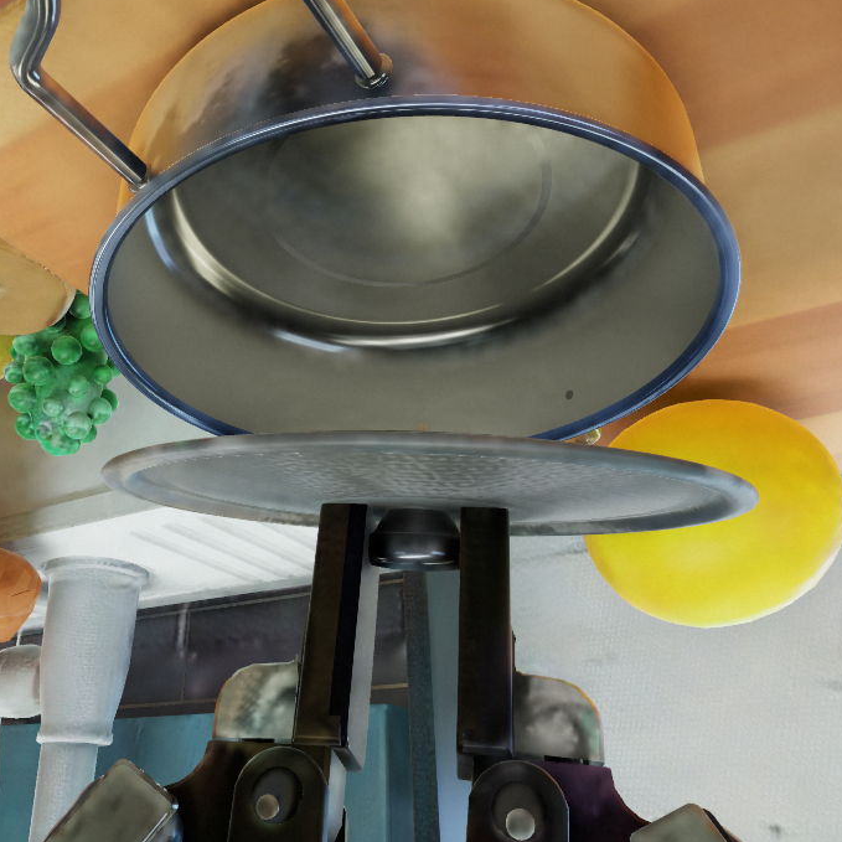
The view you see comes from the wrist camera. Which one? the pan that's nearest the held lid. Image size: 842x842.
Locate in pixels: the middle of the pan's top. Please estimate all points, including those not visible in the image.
(407,348)
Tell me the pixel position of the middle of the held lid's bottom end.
(418,489)
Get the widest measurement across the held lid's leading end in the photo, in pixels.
653
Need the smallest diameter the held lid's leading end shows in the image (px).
102
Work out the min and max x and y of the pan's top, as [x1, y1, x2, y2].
[86, 101, 741, 467]
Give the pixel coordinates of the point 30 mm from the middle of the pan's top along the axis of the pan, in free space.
(413,525)
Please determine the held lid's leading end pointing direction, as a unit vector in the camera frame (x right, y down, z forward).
[0.05, -0.98, 0.19]
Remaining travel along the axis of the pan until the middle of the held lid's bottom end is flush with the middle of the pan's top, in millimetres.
20.5 mm
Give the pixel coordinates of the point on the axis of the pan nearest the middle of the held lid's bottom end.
(411,465)
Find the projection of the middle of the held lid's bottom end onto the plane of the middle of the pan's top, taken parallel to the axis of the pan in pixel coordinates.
(414,379)
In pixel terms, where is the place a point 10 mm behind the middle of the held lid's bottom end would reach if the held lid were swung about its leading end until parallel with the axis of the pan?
(420,548)
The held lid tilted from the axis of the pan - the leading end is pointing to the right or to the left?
right
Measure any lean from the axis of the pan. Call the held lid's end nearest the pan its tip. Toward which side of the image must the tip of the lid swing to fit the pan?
Left
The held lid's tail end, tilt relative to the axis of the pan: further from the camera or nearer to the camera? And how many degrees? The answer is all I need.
13° further
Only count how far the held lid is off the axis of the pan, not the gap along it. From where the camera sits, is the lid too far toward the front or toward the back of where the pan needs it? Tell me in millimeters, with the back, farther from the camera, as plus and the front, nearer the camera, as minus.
+10.4 mm
